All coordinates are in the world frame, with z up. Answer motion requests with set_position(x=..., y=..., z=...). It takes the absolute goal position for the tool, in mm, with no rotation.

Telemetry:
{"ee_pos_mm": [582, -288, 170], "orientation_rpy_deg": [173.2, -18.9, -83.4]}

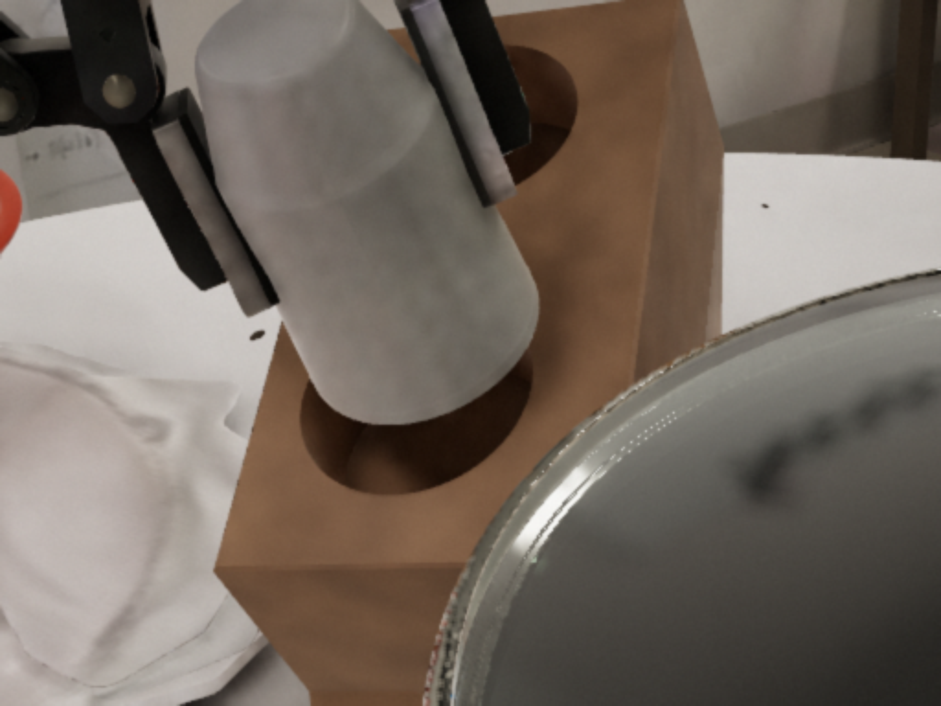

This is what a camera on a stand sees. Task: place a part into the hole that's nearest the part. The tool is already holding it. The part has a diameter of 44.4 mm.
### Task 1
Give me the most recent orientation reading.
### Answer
[173.2, -18.9, -83.4]
